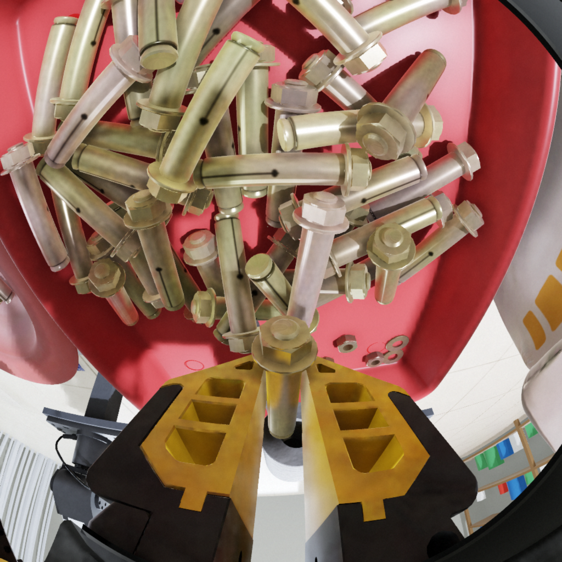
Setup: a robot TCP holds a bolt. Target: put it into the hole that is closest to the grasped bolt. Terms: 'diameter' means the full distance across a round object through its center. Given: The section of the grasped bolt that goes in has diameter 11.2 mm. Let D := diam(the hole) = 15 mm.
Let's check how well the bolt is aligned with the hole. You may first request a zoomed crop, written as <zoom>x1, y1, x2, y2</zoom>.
<zoom>220, 360, 330, 470</zoom>
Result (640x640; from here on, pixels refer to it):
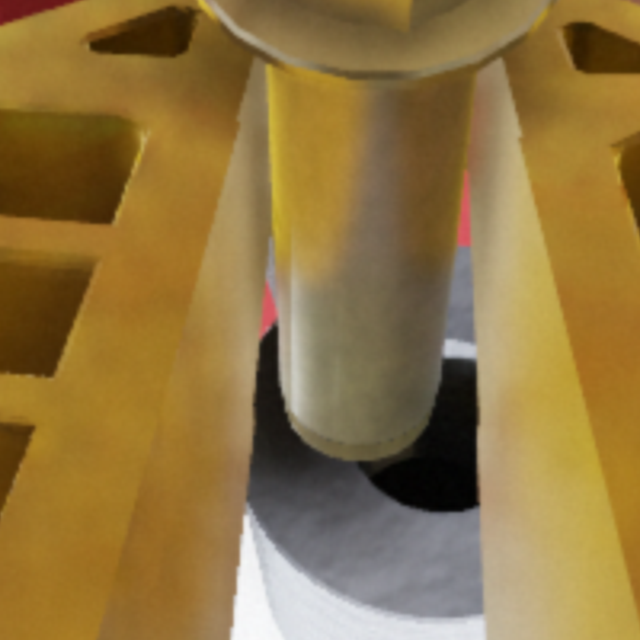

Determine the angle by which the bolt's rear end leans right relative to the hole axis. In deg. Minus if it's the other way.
0.0

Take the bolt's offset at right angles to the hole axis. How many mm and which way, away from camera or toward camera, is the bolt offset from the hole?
2 mm toward the camera.

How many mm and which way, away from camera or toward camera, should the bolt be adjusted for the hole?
2 mm away from the camera.

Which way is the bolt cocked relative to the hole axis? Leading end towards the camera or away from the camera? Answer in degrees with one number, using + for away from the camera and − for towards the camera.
-7.6
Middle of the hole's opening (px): [443, 424]
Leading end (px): [359, 399]
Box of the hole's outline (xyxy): [348, 339, 538, 512]
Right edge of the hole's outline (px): [539, 430]
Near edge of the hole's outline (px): [436, 513]
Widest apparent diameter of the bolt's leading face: 149 px
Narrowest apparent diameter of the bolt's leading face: 127 px
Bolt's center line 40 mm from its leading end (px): [371, 75]
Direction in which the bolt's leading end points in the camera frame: [-0.01, 0.84, 0.55]
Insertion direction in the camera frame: [0.00, 0.76, 0.66]
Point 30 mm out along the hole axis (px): [466, 283]
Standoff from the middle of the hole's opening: 11 mm
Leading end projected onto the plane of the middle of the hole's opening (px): [358, 441]
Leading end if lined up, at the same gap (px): [450, 381]
